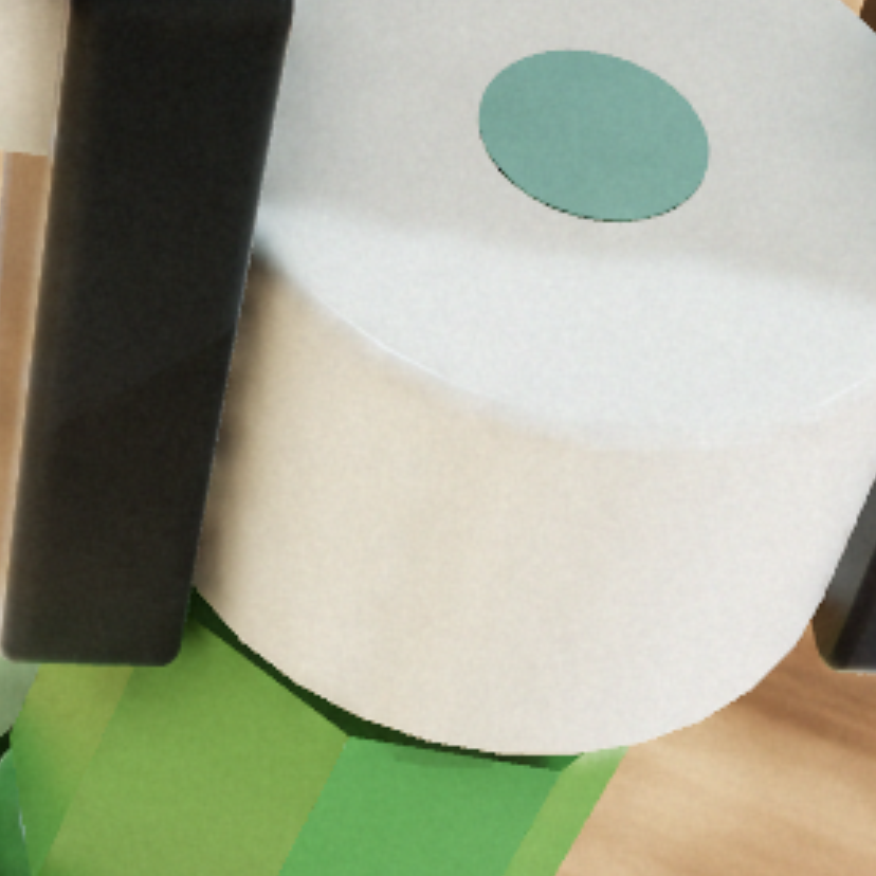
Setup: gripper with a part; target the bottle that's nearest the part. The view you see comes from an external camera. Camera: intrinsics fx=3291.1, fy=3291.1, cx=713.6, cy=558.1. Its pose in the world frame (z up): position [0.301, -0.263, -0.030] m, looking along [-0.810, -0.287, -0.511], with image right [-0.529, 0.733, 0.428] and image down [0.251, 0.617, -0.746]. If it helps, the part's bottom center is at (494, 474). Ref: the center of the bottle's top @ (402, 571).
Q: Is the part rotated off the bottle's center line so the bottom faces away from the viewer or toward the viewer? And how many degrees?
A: 18.4° away
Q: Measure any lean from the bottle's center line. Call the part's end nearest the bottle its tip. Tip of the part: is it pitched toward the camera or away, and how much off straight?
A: Away, 18.4°
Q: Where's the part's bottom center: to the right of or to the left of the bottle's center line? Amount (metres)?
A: 0.0016 m right
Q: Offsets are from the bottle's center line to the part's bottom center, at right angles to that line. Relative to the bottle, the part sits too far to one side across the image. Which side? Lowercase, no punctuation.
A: right
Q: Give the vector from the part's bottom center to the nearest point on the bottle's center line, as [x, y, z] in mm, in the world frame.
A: [2.8, -0.5, 0.0]
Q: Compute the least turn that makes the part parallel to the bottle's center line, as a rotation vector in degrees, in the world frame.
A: [1, -20, 0]
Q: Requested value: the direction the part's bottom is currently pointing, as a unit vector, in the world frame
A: [-0.34, -0.02, -0.94]
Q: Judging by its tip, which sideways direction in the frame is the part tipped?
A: Right
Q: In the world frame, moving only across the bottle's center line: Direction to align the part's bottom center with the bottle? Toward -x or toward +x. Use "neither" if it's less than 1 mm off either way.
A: +x
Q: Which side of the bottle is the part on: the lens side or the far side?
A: the far side
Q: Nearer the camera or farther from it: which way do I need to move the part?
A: Nearer the camera.
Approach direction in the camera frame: [-0.43, 0.75, 0.51]
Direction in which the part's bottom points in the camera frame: [-0.24, 0.61, 0.76]
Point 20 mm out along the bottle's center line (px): (593, 198)
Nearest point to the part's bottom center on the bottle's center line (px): (448, 482)
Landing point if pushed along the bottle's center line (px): (448, 561)
